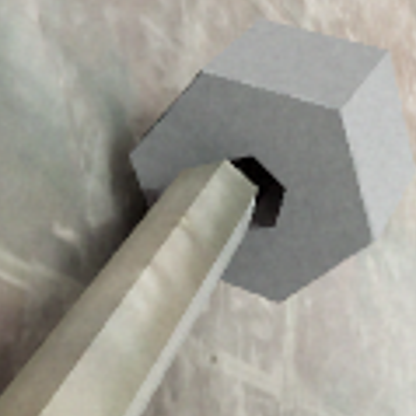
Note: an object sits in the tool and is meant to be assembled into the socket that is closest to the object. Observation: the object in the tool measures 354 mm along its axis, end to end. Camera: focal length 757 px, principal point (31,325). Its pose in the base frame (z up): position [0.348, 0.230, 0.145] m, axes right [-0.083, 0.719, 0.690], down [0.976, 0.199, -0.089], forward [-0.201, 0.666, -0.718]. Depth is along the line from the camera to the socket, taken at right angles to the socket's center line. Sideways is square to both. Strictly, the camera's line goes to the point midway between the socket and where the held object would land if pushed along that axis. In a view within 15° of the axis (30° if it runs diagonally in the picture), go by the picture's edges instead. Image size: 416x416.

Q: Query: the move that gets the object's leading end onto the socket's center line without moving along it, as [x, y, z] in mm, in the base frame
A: [3.1, 3.2, 1.9]
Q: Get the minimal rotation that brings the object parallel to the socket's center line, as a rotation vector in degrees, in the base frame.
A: [6, 6, 0]
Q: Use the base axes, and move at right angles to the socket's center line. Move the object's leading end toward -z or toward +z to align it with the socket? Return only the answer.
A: +z
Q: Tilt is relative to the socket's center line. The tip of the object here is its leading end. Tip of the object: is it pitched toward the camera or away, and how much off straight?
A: Away, 7.4°
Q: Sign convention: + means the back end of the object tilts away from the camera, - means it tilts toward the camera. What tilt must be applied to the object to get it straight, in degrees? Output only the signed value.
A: +7.4
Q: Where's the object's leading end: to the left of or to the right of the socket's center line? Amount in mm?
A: left, 5 mm
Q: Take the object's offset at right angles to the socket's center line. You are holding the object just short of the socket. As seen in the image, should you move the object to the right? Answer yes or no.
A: Yes
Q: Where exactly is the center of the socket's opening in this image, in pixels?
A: (243,195)
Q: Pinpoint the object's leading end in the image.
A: (218,195)
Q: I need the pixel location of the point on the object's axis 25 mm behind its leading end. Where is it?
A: (187,240)
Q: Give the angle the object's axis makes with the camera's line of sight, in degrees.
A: 29.0°
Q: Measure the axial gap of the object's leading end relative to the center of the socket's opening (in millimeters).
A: 8 mm
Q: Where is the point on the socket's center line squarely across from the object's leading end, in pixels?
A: (231,209)
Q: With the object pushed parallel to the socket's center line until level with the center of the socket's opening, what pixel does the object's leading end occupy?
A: (230,181)
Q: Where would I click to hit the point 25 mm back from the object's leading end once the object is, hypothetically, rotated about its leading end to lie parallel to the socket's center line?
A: (174,244)
